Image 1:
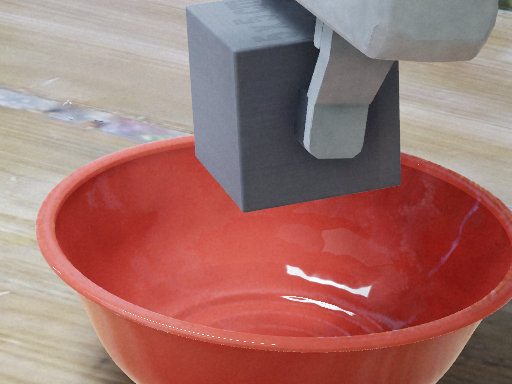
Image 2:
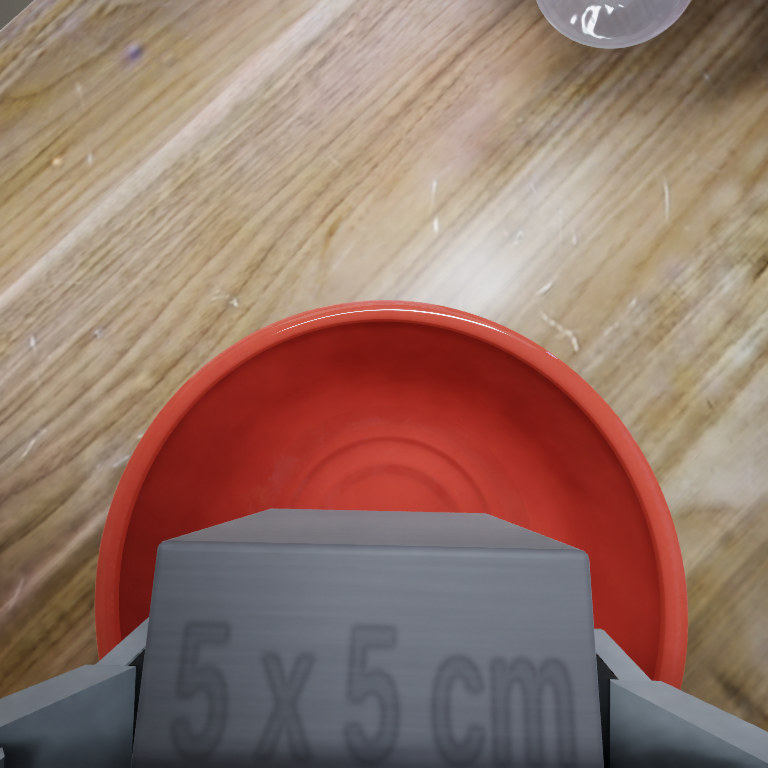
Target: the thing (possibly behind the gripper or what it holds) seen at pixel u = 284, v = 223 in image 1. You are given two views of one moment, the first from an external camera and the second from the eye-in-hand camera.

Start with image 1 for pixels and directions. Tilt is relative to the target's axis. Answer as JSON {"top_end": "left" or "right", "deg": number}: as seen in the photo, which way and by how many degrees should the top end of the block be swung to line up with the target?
{"top_end": "right", "deg": 6}
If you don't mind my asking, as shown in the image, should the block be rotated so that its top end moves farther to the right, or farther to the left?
Its top end should move 6° farther to the right.
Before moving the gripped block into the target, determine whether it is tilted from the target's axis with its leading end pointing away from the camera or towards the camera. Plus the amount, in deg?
Towards, 1°
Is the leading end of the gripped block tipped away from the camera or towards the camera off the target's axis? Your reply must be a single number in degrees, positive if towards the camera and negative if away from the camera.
1
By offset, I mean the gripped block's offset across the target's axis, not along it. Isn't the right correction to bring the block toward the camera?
Yes
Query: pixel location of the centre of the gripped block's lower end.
(295, 171)
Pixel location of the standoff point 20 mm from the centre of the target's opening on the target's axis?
(288, 168)
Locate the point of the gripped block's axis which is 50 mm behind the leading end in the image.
(289, 25)
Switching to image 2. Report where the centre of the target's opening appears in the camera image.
(378, 588)
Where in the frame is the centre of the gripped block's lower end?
(375, 630)
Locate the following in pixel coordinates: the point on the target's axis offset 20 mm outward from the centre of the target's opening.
(371, 619)
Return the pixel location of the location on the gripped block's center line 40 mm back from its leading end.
(370, 731)
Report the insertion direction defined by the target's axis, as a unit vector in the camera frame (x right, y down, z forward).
[0.06, 0.12, 0.99]
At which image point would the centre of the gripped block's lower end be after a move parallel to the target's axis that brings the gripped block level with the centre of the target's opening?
(381, 600)
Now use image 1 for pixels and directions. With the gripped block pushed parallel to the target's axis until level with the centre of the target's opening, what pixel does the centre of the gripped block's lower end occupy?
(292, 221)
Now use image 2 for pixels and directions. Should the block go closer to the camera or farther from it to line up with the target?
Closer
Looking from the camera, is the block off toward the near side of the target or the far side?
Far side
